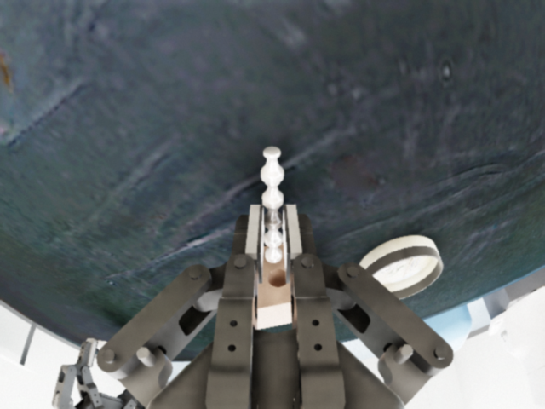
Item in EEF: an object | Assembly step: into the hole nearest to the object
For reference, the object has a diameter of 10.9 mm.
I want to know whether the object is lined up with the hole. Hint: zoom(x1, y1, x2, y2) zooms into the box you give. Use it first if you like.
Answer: zoom(220, 210, 320, 310)
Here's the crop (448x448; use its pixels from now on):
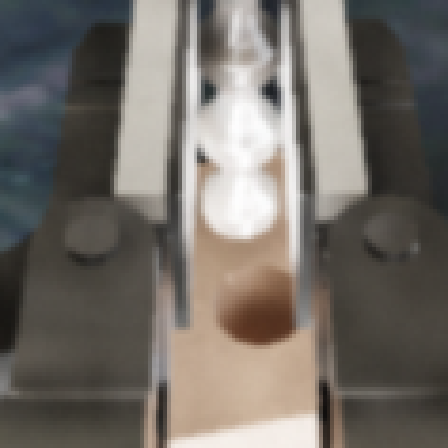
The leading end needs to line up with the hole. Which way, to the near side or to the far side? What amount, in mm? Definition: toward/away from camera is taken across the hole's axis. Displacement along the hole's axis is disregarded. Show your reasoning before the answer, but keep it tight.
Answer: Leading end at [240, 209], hole at [260, 304]
Gap along the axis ≈ 5.1 mm
Pushed straight in, it lands at [240, 228]
Its miss has a component of 75.4 px to the far side
Scale that way ≈ 5.68 px/mm
Offset = 75.4 / 5.68 = 13.3 mm
Answer: Near side, 13.3 mm
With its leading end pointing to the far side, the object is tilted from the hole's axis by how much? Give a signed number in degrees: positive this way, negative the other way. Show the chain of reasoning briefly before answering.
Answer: Leading end at [240, 209]
30 mm back along its center line: [238, 72]
If it were straight, that would be at [242, 72]
The difference has a component of 0.7 px to the far side
At about 5.8 px/mm, that's 0.7 / 5.8 = 0.1 mm
Its back end leans asin(0.1 / 30) = 0° that way
Answer: 0
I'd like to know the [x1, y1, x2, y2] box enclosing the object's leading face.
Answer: [203, 179, 277, 239]
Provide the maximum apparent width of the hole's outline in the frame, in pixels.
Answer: 95 px
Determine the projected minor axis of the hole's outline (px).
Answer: 80 px
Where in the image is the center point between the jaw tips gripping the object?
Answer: [239, 74]
